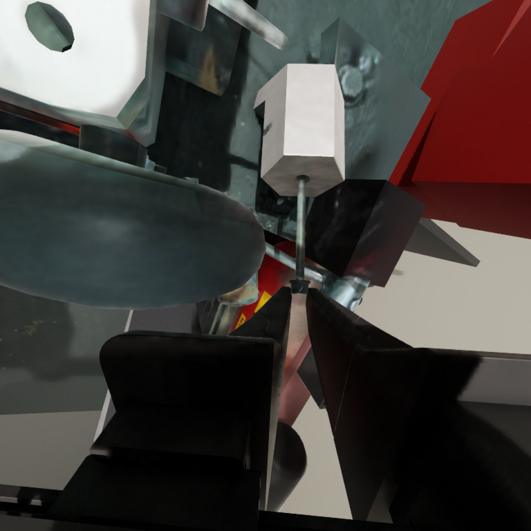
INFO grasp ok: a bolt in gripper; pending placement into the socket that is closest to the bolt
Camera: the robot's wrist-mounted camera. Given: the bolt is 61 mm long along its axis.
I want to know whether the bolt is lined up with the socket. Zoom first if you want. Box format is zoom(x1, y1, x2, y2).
zoom(270, 140, 370, 240)
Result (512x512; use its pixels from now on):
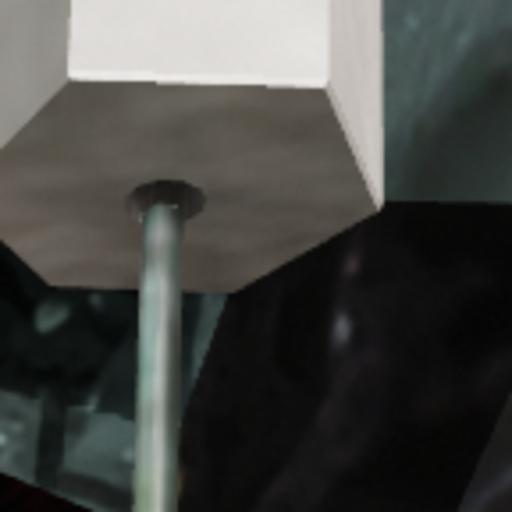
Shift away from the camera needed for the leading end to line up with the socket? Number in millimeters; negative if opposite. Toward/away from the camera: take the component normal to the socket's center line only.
0
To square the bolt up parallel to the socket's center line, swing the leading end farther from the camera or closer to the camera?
Closer
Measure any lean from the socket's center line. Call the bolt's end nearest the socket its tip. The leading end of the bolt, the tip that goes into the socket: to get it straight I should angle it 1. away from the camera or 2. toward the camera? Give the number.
2
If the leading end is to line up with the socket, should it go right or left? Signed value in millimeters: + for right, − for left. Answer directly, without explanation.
0
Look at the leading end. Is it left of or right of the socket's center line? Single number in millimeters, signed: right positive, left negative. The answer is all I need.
0
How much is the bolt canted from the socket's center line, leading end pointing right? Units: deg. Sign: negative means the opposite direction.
0
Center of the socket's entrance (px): (164, 203)
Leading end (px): (162, 212)
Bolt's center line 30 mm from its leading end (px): (156, 481)
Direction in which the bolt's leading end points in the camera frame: [0.05, -0.98, 0.19]
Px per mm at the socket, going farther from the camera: 5.2
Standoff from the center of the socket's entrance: 1 mm
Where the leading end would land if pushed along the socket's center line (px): (162, 202)
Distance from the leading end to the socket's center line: 0 mm
